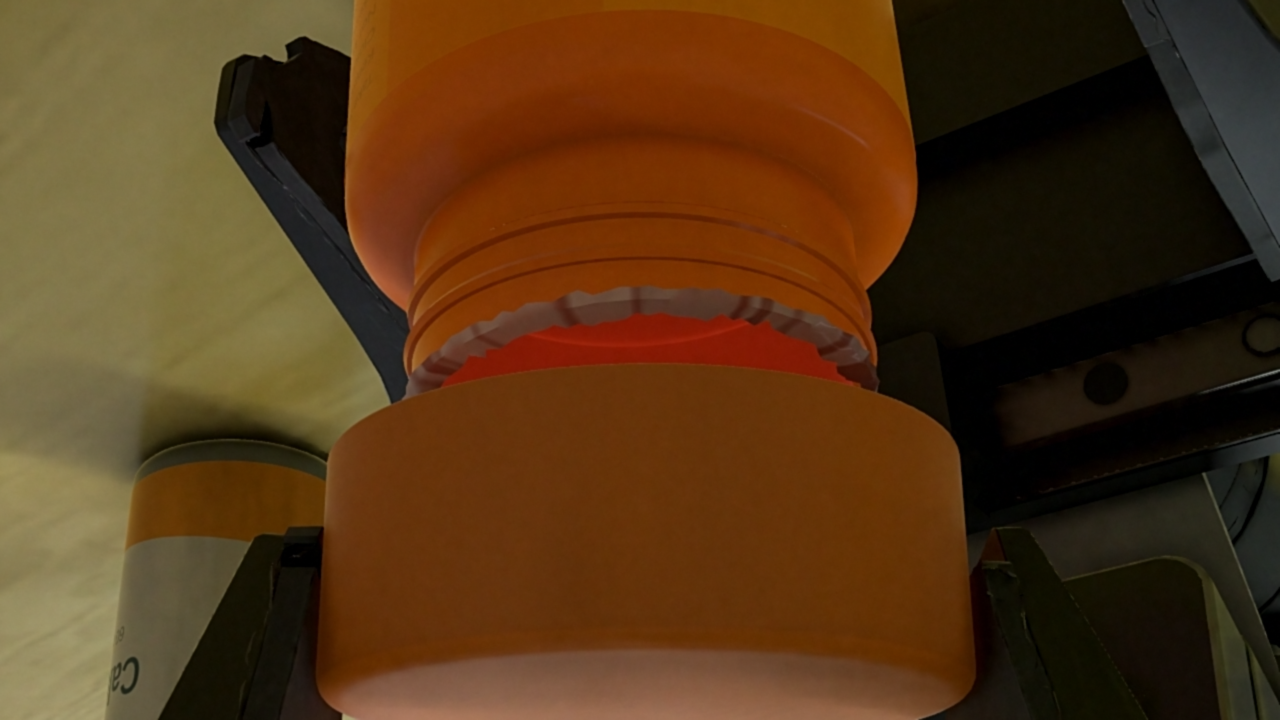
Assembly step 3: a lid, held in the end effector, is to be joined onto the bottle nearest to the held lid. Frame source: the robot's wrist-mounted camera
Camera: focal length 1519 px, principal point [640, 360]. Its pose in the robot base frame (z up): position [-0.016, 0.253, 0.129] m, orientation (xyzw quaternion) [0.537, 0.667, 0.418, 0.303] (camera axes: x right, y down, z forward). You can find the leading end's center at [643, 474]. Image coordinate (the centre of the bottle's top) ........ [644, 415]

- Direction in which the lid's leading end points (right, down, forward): [-0.01, -0.93, 0.37]
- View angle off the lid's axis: 73°
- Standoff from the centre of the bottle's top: 7 mm
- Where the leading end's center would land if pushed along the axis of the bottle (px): [639, 398]
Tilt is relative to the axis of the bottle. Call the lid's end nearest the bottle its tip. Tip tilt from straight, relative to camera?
6° toward the camera.
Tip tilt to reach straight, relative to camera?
6° away from the camera.
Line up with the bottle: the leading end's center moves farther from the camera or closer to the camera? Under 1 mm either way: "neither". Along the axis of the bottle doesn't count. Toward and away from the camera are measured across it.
Farther
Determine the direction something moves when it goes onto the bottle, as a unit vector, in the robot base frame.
[0.00, 0.00, -1.00]
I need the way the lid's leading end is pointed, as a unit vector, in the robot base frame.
[-0.11, 0.01, -0.99]
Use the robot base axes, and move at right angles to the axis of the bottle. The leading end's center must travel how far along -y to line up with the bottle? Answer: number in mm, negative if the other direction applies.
-1
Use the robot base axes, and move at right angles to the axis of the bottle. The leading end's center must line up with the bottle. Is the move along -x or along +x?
+x
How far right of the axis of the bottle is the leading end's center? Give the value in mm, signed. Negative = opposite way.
0
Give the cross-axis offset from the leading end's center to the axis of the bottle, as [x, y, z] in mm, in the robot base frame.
[3.1, 1.2, 0.0]
